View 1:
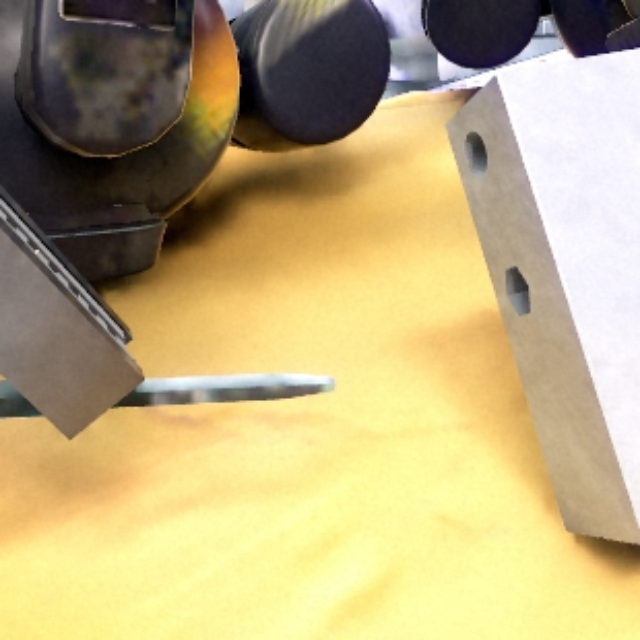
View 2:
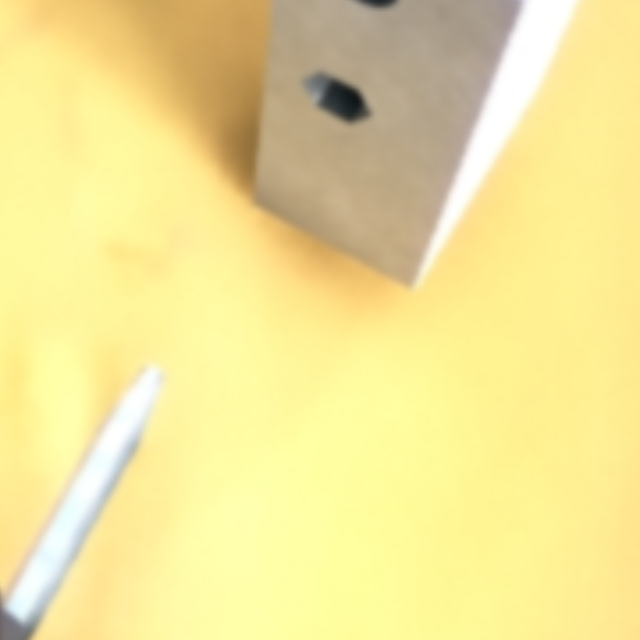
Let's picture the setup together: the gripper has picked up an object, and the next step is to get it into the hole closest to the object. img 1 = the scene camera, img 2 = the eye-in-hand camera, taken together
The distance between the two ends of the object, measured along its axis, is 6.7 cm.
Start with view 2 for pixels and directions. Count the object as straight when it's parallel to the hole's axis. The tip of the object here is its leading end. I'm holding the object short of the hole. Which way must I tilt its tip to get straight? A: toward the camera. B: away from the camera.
A
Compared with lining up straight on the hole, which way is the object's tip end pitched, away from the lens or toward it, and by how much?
Away from the lens, 11°
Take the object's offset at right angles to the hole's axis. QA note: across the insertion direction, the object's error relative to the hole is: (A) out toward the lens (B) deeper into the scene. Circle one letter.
B
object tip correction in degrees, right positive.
3
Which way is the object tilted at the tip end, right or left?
Left
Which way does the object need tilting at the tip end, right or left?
Right
